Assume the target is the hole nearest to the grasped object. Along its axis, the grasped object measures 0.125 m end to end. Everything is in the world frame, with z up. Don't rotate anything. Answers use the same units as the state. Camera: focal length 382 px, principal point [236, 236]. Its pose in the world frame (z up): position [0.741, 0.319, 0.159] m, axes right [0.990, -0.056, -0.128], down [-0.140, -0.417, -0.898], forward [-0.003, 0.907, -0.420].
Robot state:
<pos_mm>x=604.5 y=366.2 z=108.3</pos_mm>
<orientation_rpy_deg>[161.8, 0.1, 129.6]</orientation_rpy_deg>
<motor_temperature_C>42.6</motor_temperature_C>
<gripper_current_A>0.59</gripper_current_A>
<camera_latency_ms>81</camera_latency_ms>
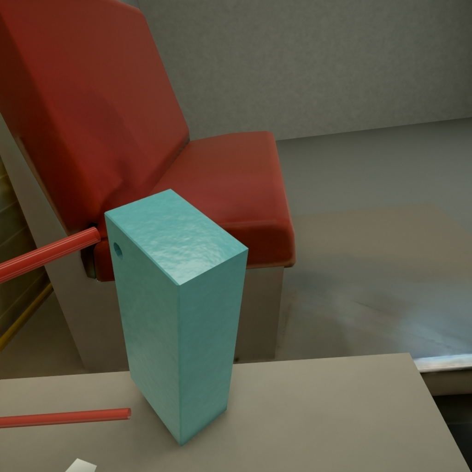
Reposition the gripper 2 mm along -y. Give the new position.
x=604.5 y=364.2 z=108.3
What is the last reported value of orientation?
[161.8, 0.1, 129.6]
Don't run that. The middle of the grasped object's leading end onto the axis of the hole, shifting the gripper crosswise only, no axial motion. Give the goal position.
x=603.5 y=367.4 z=98.6
